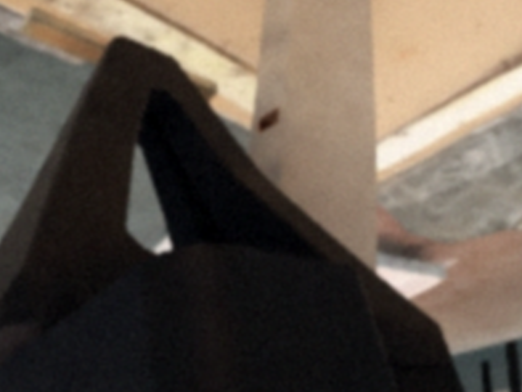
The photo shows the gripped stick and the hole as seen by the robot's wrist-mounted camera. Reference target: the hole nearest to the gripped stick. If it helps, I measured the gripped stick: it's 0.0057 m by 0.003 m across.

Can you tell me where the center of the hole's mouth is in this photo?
[268, 120]
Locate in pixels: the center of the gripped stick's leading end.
[210, 94]
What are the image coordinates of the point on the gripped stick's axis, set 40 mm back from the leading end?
[42, 26]
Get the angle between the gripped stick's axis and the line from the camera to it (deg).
58°
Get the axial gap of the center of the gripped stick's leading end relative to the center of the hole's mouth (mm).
15.9 mm
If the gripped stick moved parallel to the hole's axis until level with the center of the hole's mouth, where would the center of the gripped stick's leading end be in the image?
[269, 122]
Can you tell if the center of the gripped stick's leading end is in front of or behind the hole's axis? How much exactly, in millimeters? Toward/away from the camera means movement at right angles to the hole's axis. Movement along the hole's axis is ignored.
In front, 0.6 mm
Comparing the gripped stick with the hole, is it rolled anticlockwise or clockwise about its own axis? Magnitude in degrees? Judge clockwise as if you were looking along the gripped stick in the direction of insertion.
Can't tell exactly from this view: somewhere between 2° anticlockwise and 49° anticlockwise. A closer look or another angle would help.
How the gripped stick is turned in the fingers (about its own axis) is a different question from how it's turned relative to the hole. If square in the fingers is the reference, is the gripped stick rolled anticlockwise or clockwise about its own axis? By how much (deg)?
Unclear from this view: somewhere between 13° clockwise and 34° anticlockwise. I'd look again from closer, or from another side.
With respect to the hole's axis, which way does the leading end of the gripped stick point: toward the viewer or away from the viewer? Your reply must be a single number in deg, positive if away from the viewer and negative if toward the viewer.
+7
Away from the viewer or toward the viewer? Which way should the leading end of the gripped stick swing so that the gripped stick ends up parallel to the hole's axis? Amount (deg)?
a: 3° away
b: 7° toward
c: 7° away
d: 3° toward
b
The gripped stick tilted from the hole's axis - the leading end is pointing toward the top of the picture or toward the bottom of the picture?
Up
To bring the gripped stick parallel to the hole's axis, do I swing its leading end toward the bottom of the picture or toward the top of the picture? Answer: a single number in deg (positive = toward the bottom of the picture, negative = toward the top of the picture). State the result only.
+4
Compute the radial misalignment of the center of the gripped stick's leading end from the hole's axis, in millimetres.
0.6 mm
